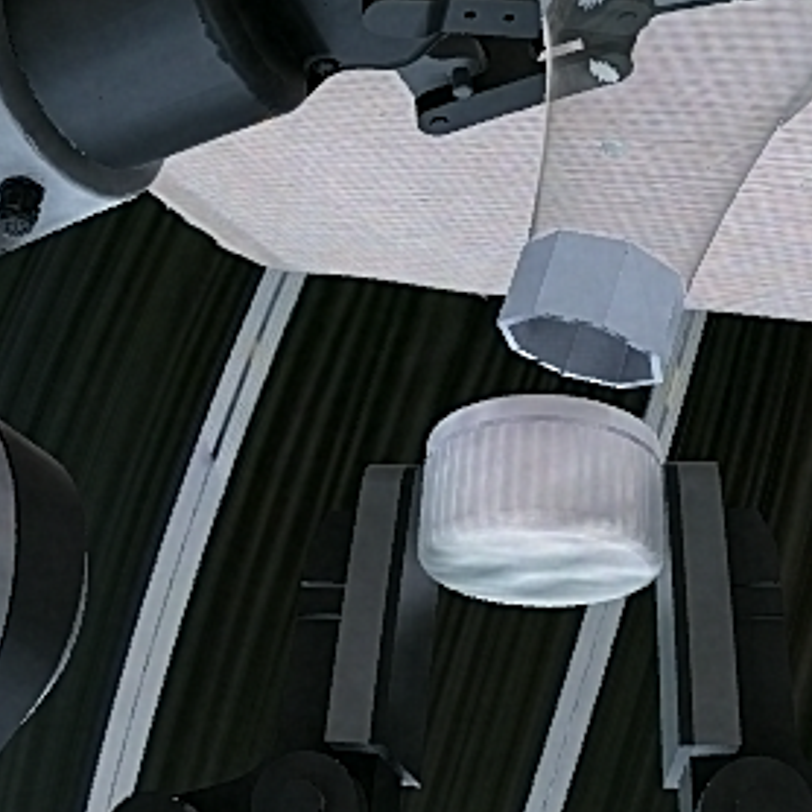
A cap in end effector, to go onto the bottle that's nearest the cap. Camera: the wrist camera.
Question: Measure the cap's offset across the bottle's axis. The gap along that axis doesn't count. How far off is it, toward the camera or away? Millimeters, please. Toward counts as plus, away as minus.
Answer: +8 mm
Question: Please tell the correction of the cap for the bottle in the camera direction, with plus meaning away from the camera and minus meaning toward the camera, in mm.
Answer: +8 mm
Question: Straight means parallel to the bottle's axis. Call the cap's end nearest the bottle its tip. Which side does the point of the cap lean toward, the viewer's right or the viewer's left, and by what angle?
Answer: The viewer's left, 14°
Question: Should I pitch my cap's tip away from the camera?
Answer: No.
